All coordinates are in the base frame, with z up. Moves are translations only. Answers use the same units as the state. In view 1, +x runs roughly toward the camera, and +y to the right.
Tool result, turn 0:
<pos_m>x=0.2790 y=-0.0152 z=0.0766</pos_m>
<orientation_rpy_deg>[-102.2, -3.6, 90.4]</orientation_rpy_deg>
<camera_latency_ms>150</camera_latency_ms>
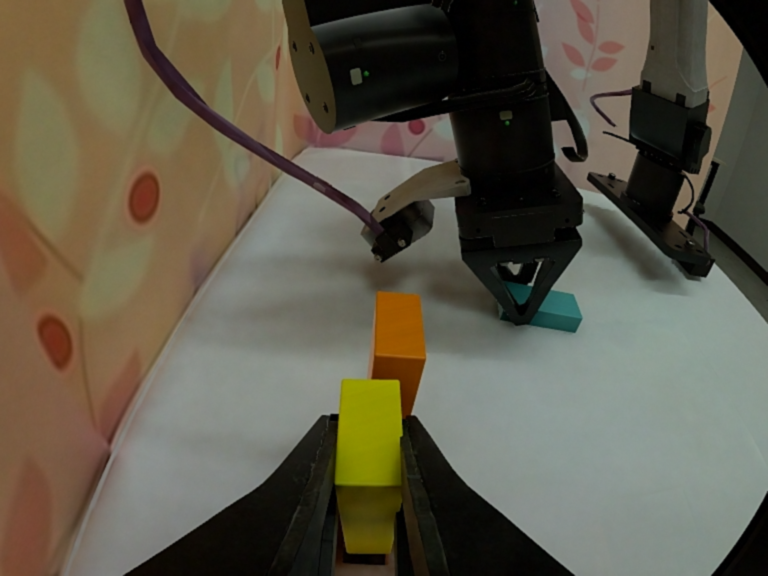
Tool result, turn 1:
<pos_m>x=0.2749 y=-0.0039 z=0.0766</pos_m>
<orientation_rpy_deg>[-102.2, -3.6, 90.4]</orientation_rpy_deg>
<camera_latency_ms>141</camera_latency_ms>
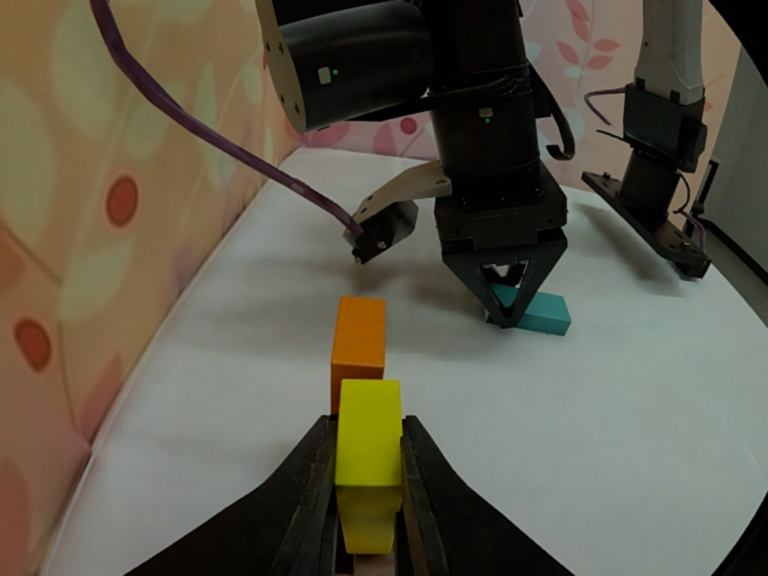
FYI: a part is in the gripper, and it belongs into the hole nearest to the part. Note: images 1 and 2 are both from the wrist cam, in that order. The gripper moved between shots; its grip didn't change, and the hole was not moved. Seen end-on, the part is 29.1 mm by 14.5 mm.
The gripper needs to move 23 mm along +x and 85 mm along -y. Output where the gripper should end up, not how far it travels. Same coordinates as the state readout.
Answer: x=0.2979 y=-0.0889 z=0.0766
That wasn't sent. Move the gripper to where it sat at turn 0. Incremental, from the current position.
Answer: x=0.0041 y=-0.0113 z=0.0000
